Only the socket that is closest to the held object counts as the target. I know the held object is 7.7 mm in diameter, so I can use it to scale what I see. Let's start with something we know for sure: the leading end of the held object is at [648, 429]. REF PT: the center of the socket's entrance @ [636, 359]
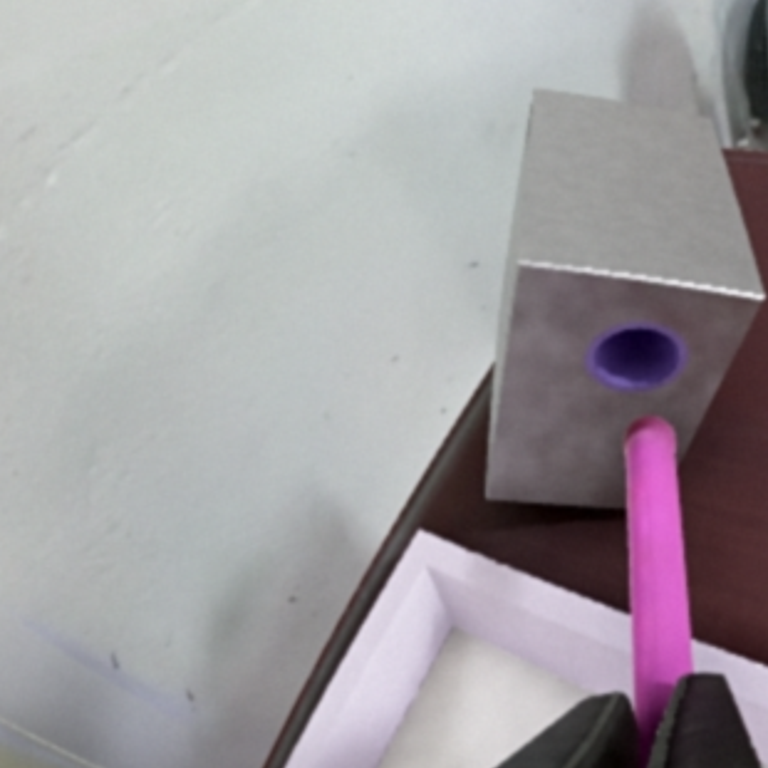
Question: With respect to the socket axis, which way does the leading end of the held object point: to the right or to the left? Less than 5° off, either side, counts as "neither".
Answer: neither

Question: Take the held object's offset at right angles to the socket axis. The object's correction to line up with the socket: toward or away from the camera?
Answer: Toward

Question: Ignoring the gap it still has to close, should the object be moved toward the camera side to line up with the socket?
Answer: Yes

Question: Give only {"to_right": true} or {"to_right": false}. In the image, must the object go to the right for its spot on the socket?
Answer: {"to_right": false}

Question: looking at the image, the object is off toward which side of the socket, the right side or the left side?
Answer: the right side

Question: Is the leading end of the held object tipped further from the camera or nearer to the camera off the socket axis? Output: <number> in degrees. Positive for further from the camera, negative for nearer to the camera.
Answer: 8

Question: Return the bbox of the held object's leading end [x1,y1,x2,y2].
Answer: [623, 411, 674, 447]

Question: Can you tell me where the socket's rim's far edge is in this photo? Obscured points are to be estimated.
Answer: [639, 387]

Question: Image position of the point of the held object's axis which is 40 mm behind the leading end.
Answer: [663, 672]

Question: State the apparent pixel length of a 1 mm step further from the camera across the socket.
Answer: 4.3

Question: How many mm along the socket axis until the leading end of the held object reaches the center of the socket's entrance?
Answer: 10.1 mm

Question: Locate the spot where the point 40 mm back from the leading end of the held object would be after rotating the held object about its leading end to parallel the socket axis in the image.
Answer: [672, 687]
